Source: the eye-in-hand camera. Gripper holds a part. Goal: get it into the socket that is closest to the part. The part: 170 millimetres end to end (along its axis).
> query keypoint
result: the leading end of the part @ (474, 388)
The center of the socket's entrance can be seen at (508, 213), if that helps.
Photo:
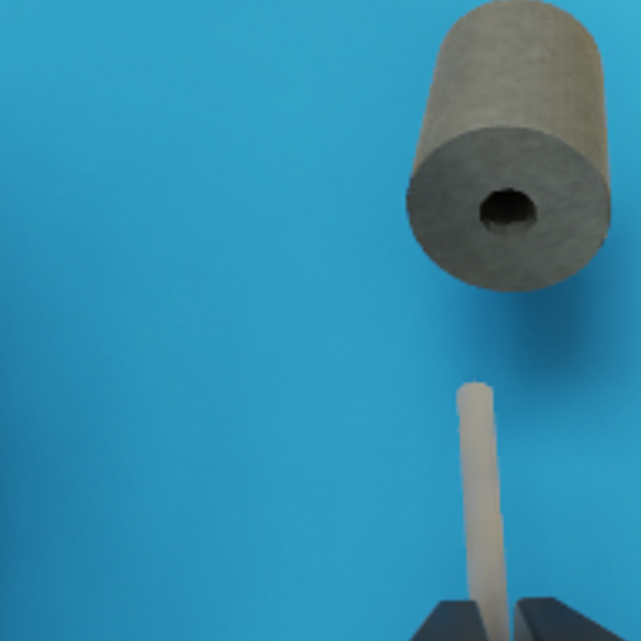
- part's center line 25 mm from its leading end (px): (487, 586)
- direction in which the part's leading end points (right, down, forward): [-0.03, -0.89, 0.44]
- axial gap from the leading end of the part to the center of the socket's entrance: 25.3 mm
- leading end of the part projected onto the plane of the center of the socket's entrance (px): (487, 261)
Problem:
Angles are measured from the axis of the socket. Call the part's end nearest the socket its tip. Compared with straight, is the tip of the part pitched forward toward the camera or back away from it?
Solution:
The tip is pitched forward toward the camera.
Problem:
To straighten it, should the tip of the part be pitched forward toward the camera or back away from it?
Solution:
The tip should be pitched back away from the camera.
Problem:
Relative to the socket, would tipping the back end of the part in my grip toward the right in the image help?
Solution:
No
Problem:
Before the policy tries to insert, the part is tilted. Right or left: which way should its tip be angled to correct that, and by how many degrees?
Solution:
Right, 9 degrees
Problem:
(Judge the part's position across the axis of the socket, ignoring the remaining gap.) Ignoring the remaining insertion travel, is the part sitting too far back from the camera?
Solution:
Yes.
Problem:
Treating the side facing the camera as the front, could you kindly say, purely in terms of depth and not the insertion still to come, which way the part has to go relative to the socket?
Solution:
Toward the front
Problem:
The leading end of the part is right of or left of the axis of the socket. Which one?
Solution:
left
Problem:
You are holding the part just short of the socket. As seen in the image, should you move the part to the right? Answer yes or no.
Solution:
Yes
